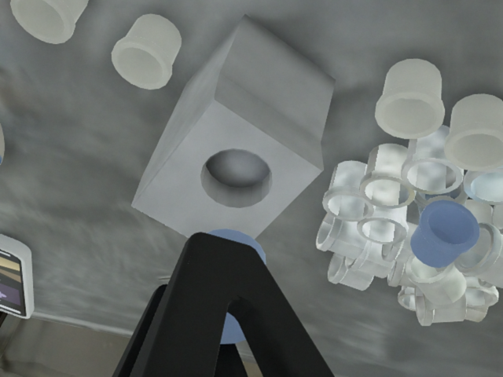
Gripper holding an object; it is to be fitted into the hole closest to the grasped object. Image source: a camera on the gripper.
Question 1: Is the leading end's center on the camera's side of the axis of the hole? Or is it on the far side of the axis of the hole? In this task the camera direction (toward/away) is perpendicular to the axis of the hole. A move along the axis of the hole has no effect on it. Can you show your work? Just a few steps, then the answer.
Leading end at [229, 256], hole at [236, 179]
Gap along the axis ≈ 35.4 mm
Pushed straight in, it lands at [239, 169]
Its miss has a component of 10.3 px towards the camera
Scale that way ≈ 2.9 px/mm
Offset = 10.3 / 2.9 = 3.6 mm
Final answer: camera's side
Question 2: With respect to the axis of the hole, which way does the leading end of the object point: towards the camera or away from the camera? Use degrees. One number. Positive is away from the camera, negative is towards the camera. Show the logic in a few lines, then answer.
Leading end at [229, 256]
10 mm back along its center line: [221, 287]
If it were straight, that would be at [226, 288]
The difference has a component of 0.0 px towards the camera
At about 3.28 px/mm, that's 0.0 / 3.28 = 0.0 mm
Its back end leans asin(0.0 / 10) = 0° that way
Final answer: 0
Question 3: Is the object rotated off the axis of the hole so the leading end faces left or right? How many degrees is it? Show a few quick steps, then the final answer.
Leading end at [229, 256]
10 mm back along its center line: [221, 287]
If it were straight, that would be at [226, 288]
The difference has a component of 5.3 px left
At about 4.72 px/mm, that's 5.3 / 4.72 = 1.1 mm
Its back end leans asin(1.1 / 10) = 6° that way, so its leading end points right
Final answer: right, 6°
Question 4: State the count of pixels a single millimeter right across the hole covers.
3.5
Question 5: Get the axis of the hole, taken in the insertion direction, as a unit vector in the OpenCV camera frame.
[0.04, -0.59, 0.81]
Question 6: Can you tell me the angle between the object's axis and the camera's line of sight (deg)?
44°
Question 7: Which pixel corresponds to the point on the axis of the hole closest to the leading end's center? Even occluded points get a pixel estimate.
[226, 267]
